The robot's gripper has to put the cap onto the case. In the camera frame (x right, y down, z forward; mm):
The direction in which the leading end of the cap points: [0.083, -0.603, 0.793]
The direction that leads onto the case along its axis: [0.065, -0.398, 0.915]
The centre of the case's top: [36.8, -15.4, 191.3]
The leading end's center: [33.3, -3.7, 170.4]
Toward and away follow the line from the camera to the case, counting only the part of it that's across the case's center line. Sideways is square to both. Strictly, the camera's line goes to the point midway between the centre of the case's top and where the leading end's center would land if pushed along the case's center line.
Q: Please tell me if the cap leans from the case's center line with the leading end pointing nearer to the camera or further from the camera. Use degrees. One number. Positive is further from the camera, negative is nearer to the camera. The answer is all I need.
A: -12
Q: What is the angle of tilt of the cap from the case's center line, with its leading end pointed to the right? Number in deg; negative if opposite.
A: 6
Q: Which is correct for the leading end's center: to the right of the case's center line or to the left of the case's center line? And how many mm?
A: 2.6 mm left
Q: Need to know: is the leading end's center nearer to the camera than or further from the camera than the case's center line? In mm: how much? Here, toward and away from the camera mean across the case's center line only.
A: 1.5 mm further
